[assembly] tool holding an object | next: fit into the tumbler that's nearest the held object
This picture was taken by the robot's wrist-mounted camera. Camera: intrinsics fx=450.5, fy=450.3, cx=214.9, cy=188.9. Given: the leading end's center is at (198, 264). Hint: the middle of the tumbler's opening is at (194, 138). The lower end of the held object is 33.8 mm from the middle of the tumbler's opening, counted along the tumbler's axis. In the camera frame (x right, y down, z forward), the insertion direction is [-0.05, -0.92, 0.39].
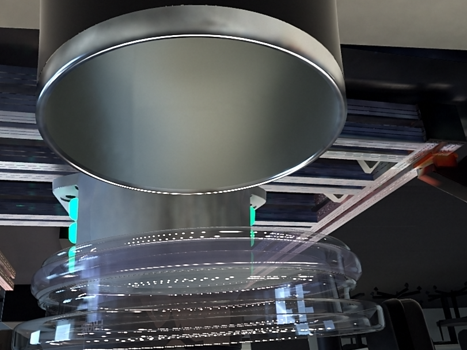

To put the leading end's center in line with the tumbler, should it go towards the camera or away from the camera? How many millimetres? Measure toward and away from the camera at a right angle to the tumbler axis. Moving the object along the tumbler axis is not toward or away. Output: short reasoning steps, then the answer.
Leading end at (198, 264), tumbler at (194, 138)
Gap along the axis ≈ 33.8 mm
Pushed straight in, it lands at (194, 139)
Its miss has a component of 1.2 px away from the camera
Scale that way ≈ 1.89 px/mm
Offset = 1.2 / 1.89 = 0.6 mm
Answer: 0.6 mm towards

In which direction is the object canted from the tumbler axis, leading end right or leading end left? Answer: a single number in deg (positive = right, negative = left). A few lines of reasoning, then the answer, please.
Leading end at (198, 264)
10 mm back along its center line: (200, 308)
If it were straight, that would be at (199, 308)
The difference has a component of 0.7 px right
At about 4.41 px/mm, that's 0.7 / 4.41 = 0.2 mm
Its tail end leans asin(0.2 / 10) = 1° that way, so its leading end points left
Answer: -1

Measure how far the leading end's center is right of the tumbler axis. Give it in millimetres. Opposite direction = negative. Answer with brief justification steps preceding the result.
Leading end at (198, 264), tumbler at (194, 138)
Gap along the axis ≈ 33.8 mm
Pushed straight in, it lands at (194, 139)
Its miss has a component of 0.1 px right
Scale that way ≈ 3.79 px/mm
Offset = 0.1 / 3.79 = 0.0 mm
Answer: 0.0

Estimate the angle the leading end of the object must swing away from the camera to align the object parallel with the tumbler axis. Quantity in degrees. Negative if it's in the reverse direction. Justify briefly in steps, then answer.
If it were straight, the object would be seen about 76° from end-on
It's seen about 80° from end-on
Its tail end leans 80 - 76 = 4° away from the camera, so its leading end points towards the camera
Answer: 4
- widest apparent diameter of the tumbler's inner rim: 291 px
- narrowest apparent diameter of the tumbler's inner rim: 154 px
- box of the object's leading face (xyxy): [41, 225, 349, 286]
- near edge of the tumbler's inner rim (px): (191, 37)
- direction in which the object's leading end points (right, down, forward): [-0.06, -0.94, 0.34]
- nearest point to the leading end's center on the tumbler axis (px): (198, 264)
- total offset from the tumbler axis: 0.6 mm
